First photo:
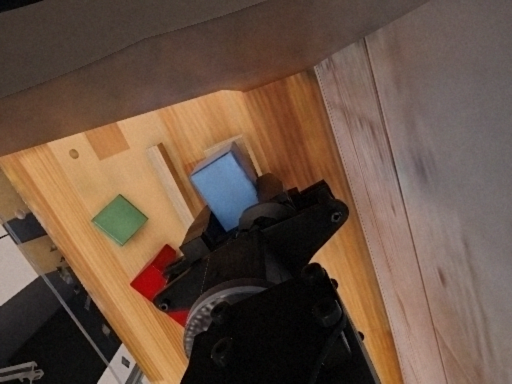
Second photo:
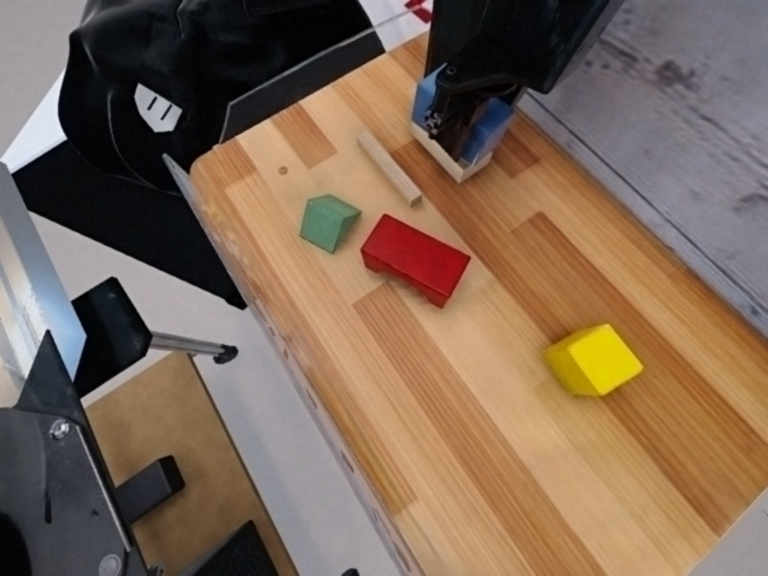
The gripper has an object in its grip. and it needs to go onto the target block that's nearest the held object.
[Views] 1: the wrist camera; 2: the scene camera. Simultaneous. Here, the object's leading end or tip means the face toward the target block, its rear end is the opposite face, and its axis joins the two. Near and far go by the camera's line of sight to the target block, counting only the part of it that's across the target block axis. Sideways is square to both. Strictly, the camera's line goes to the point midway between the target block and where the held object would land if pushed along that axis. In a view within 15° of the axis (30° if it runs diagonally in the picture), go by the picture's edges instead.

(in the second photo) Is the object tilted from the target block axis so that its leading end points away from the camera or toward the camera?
Toward
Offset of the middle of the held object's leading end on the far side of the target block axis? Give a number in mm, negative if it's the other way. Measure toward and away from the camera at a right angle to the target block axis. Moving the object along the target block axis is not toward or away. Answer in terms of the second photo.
-2.5
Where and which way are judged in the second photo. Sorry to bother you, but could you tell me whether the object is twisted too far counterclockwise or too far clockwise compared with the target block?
Counterclockwise
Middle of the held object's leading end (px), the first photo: (239, 189)
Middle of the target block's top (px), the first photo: (240, 184)
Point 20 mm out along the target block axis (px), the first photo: (235, 194)
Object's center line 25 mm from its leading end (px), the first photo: (236, 201)
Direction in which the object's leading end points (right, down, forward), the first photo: [0.01, -0.30, 0.95]
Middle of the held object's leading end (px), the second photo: (453, 132)
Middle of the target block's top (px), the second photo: (451, 133)
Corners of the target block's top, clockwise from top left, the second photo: (410, 116), (440, 98), (494, 150), (463, 171)
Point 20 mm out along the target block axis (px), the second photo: (456, 110)
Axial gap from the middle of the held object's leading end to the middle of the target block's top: 3.2 mm
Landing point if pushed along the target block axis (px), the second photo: (452, 136)
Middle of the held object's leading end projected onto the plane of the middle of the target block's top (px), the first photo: (240, 187)
